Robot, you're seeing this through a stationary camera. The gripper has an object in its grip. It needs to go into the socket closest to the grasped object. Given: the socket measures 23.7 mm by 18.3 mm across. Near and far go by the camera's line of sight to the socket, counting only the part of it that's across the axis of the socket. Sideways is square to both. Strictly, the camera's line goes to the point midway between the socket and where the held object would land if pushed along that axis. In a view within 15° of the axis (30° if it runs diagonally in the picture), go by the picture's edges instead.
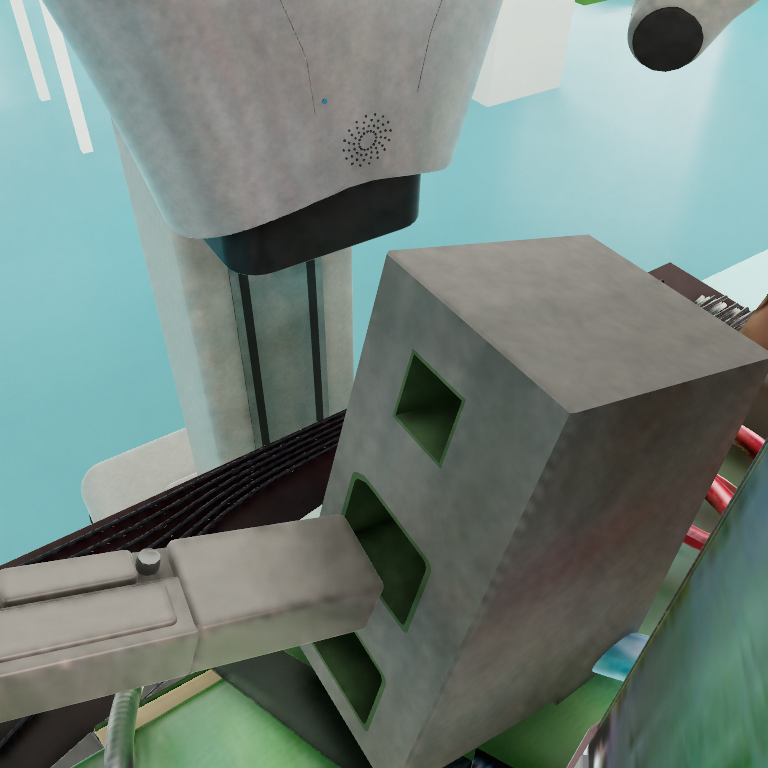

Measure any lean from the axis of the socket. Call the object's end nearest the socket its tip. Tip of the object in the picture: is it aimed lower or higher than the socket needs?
lower
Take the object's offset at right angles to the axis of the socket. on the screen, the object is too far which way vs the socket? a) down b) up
a
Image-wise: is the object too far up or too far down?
Too far down
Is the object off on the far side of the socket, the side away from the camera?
No
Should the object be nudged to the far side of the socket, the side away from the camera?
Yes
